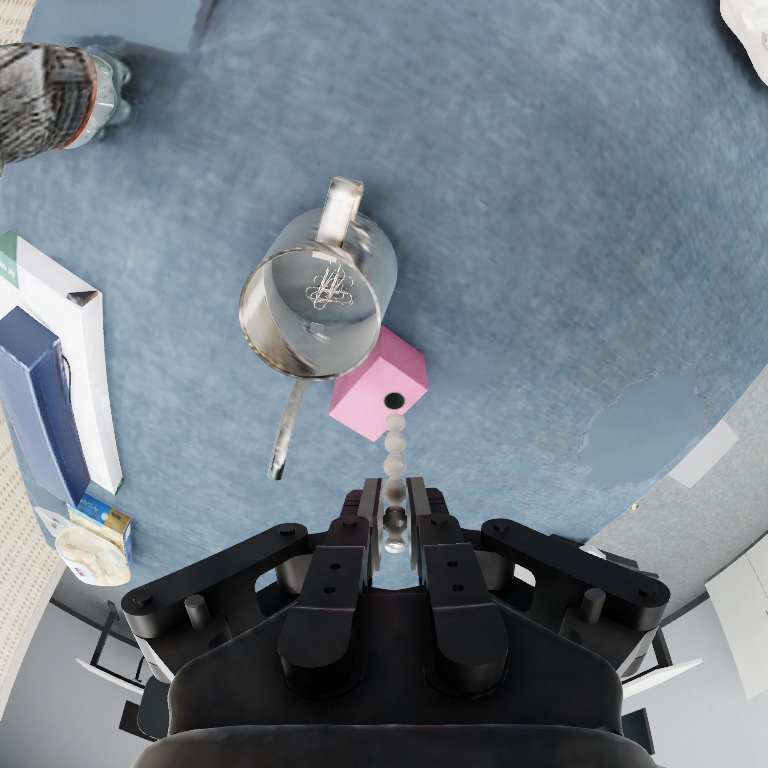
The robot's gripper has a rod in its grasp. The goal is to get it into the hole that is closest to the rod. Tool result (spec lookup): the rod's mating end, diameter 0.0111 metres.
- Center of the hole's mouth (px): [394, 401]
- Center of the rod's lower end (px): [395, 420]
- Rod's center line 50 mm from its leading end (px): [395, 492]
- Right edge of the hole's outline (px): [404, 401]
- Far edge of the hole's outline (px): [394, 409]
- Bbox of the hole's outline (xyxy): [384, 392, 404, 409]
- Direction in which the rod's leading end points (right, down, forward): [0.02, -0.57, 0.82]
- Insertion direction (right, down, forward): [0.03, -0.55, 0.83]
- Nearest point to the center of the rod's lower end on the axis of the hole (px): [394, 424]
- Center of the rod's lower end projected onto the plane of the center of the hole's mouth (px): [395, 397]
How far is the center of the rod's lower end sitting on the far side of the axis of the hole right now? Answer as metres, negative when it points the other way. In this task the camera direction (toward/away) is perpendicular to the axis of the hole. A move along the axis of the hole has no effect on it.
-0.0028
